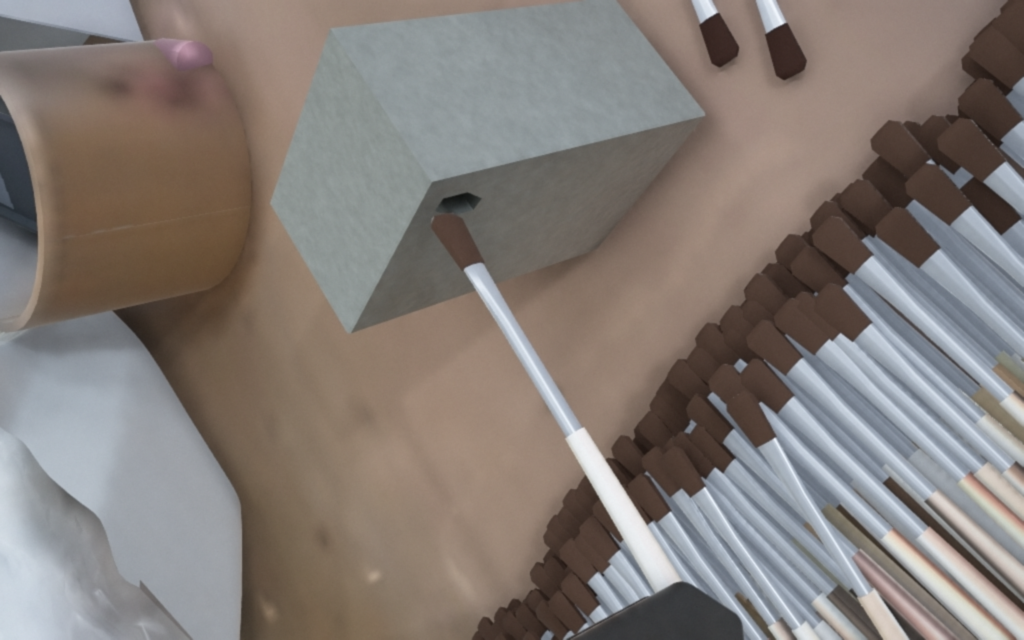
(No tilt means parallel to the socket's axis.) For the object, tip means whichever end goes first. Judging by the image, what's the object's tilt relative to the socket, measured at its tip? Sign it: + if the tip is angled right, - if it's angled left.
2°
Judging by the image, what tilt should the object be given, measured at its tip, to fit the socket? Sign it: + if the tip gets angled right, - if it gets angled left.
-2°
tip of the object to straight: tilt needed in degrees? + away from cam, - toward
+5°
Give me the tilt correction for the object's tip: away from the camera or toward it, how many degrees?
Away from the camera, 5°
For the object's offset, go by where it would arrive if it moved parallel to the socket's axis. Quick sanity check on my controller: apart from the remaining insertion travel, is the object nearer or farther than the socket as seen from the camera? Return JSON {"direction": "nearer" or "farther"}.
{"direction": "nearer"}
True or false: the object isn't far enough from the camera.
True
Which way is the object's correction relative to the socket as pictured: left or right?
Right
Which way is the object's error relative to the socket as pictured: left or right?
Left
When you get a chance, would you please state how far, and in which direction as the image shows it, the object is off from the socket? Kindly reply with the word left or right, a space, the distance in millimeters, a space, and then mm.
left 3.3 mm
